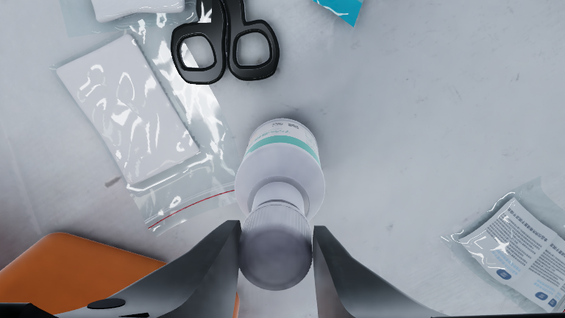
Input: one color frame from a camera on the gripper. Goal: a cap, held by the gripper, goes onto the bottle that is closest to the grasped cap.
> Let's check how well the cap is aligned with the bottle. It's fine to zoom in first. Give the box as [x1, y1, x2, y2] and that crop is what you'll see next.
[230, 180, 340, 290]
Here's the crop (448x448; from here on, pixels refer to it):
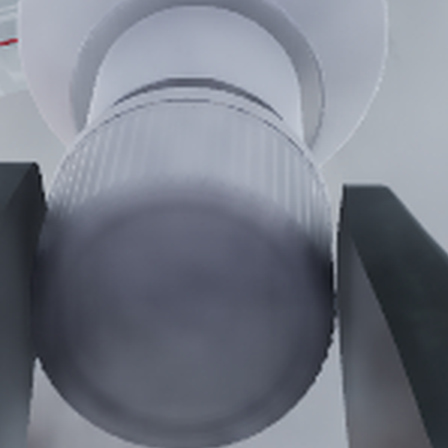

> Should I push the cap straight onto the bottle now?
Not yet. Tilt the cap's back end 3.9 deg away from the camera, pivoting on its leading end. Move the cap 2.6 mm towards the camera. Then slide it straight on.
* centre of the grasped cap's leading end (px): [189, 219]
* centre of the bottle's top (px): [191, 180]
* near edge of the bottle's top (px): [198, 76]
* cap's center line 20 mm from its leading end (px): [180, 319]
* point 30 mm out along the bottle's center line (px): [177, 354]
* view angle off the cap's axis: 25.7 deg
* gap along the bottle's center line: 3.0 mm
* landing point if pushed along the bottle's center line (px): [190, 204]
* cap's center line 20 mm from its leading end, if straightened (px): [180, 333]
